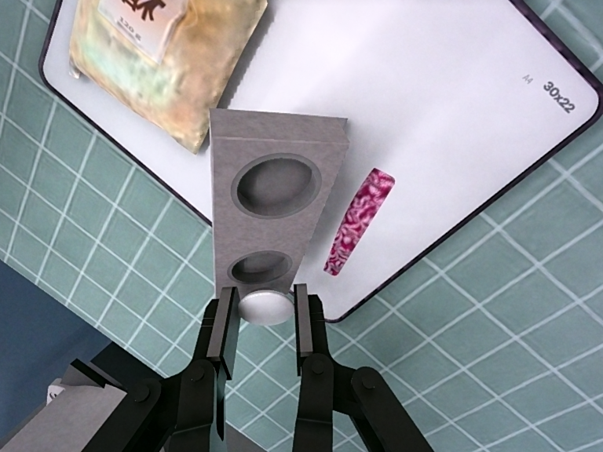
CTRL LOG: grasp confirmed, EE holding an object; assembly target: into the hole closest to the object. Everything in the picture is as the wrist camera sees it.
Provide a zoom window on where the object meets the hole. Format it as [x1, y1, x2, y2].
[220, 230, 320, 330]
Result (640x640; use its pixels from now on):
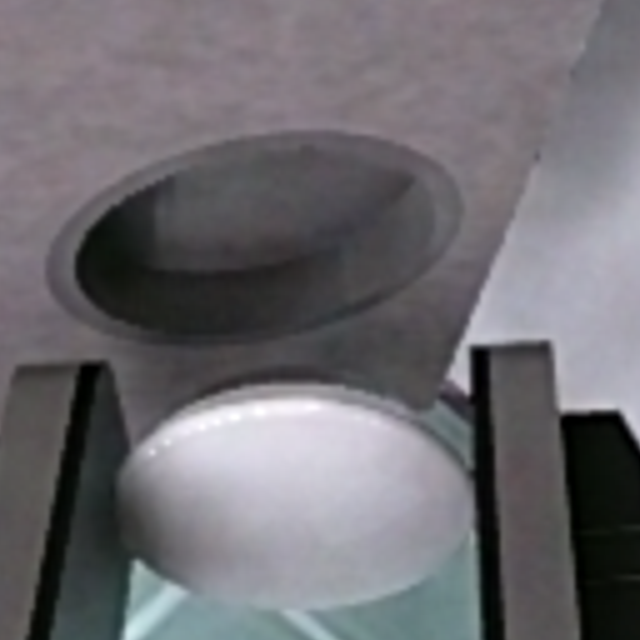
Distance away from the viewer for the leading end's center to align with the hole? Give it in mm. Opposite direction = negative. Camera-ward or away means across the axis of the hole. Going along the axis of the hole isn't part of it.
-8.6
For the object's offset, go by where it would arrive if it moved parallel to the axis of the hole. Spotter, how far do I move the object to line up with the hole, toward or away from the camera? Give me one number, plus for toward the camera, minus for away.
+8.6 mm
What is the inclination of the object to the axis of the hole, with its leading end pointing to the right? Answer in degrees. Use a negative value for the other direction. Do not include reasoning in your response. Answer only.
10
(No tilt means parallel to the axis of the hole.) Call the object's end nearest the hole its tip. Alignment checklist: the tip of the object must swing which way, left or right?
left
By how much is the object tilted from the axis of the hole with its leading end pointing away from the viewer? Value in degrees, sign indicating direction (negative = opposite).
12
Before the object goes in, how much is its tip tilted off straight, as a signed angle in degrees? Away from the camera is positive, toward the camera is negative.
+12°
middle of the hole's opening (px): [259, 247]
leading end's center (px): [299, 434]
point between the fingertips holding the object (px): [293, 485]
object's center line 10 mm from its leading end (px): [294, 542]
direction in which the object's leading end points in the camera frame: [-0.05, -0.67, 0.74]
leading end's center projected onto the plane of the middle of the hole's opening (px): [275, 293]
